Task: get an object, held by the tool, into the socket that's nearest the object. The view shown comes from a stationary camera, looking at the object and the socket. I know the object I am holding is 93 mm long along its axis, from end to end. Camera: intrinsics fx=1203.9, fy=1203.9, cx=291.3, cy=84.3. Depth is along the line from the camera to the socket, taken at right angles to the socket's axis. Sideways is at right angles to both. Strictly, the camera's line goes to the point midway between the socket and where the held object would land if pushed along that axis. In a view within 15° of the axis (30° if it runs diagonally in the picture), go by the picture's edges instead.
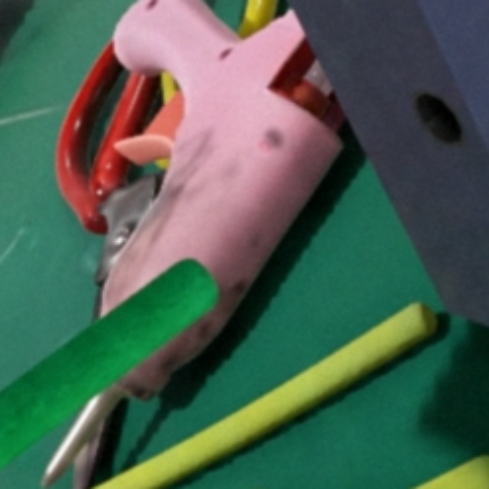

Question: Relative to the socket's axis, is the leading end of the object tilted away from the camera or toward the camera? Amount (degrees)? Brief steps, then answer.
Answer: Leading end at (207,275)
20 mm back along its center line: (53,391)
If it were straight, that would be at (53,391)
The difference has a component of 0.2 px toward the camera
At about 1.11 px/mm, that's 0.2 / 1.11 = 0.2 mm
Its back end leans asin(0.2 / 20) = 1° that way, so its leading end points away from the camera
Final answer: away, 1 degree
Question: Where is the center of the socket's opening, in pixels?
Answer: (438,119)
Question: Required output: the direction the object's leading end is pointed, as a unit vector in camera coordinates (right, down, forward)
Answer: [0.75, -0.53, 0.41]
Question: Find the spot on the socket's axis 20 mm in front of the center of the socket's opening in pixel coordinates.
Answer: (314,214)
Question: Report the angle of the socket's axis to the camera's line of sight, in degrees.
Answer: 62 degrees
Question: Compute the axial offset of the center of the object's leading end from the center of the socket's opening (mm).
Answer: 34.5 mm
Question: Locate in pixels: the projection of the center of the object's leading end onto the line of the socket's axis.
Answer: (215,290)
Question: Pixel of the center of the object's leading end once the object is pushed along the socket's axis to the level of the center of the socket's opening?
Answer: (432,104)
